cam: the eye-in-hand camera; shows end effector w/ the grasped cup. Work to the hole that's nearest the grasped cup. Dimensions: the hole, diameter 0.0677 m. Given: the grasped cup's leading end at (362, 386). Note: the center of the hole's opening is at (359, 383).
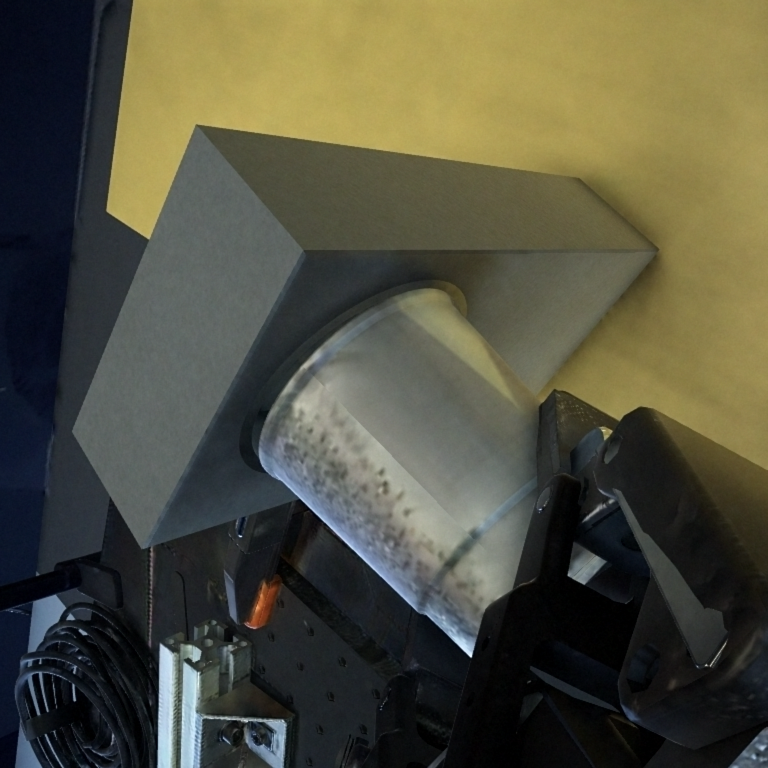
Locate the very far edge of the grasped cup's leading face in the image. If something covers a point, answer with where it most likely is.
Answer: (390, 421)

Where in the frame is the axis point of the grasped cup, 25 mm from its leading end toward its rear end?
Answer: (425, 453)

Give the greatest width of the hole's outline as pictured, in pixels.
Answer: 248

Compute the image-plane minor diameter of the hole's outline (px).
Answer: 103

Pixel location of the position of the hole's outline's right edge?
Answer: (455, 305)

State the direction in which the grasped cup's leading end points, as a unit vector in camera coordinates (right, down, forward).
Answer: [-0.64, -0.66, 0.39]

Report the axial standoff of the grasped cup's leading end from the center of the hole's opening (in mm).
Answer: 5

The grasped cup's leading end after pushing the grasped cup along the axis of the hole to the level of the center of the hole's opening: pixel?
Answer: (351, 372)

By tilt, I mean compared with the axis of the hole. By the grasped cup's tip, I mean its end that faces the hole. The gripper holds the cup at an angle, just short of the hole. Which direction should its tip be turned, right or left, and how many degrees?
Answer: Right, 4 degrees

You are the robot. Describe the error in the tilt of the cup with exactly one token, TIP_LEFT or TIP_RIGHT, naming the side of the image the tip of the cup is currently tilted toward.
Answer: TIP_LEFT

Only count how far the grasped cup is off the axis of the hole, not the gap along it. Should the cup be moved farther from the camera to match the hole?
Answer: Yes
